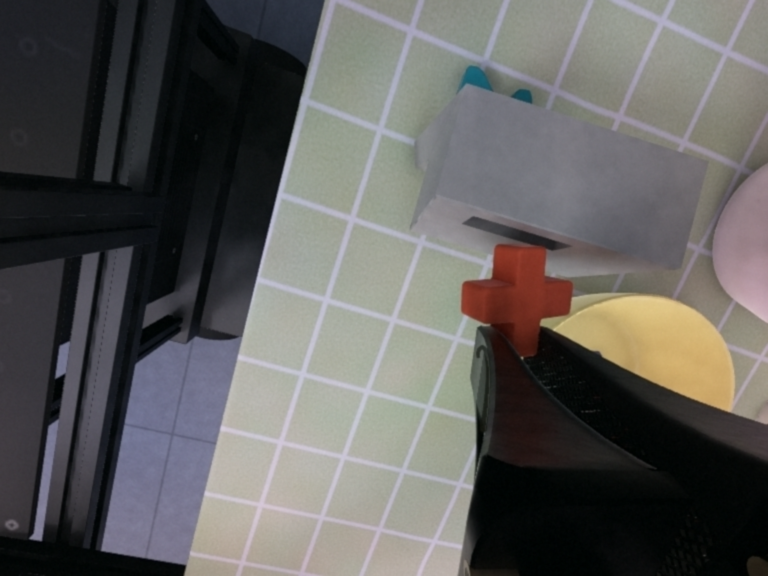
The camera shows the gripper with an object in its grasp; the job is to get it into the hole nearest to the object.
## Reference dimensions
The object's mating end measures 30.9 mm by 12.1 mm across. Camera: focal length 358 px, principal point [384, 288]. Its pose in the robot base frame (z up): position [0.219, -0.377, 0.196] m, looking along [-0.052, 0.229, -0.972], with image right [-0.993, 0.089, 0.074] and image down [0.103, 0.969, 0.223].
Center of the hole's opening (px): [515, 234]
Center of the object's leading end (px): [519, 244]
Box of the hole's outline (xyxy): [461, 215, 574, 251]
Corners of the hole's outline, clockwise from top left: [461, 224], [473, 215], [574, 246], [551, 251]
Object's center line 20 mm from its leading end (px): [515, 310]
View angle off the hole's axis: 75.5°
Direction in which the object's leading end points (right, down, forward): [-0.01, -0.98, -0.21]
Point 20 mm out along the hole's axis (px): [498, 296]
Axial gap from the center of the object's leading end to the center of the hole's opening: 3.9 mm
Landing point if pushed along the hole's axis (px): [523, 232]
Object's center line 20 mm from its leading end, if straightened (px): [501, 310]
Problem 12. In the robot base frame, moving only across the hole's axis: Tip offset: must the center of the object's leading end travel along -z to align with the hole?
Yes
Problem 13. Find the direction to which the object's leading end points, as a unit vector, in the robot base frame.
[-0.08, -1.00, -0.02]
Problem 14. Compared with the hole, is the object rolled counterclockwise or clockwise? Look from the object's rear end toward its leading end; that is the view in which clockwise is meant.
Clockwise
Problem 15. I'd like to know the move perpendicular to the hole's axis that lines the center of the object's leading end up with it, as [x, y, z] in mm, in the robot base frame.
[0.3, 1.1, -5.0]
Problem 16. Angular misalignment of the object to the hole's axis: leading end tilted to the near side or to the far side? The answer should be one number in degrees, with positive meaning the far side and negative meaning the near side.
-18.1
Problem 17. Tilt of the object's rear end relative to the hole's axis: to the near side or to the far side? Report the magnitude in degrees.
18.1° to the far side
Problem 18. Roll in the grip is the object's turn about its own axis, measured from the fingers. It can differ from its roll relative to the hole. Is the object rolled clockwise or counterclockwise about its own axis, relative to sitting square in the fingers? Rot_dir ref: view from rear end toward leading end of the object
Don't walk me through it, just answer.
Clockwise
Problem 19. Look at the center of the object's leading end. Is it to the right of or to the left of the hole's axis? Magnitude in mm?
2.1 mm right
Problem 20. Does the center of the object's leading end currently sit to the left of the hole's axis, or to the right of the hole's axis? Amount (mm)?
2.1 mm right
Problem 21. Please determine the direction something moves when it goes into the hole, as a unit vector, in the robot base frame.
[-0.37, -0.90, -0.22]
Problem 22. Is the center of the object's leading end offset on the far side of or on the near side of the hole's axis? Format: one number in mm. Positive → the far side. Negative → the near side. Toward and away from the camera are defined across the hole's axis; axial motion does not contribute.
-4.6
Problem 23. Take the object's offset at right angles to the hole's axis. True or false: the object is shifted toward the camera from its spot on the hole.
True
